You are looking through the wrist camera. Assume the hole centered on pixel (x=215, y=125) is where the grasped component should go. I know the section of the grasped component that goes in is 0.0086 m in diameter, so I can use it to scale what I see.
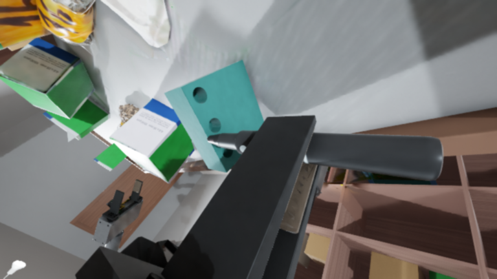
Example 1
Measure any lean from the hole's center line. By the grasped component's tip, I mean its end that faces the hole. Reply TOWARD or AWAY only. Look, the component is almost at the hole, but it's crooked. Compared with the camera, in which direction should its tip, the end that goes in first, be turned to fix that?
AWAY

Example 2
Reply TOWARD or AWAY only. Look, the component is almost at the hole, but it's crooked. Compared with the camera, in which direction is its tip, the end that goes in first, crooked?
TOWARD

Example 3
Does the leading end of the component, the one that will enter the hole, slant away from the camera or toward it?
toward

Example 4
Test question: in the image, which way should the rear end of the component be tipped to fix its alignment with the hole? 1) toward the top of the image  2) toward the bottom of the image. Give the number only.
1

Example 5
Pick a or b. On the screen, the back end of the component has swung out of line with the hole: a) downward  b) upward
a

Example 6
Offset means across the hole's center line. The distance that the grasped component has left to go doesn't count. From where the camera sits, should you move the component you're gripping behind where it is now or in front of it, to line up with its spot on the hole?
Behind

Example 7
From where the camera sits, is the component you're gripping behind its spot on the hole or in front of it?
In front

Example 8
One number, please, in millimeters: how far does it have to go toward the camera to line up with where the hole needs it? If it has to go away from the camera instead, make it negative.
-8.0 mm

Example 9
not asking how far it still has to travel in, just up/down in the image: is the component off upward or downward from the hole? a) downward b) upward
a

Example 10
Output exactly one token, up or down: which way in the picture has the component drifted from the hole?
down
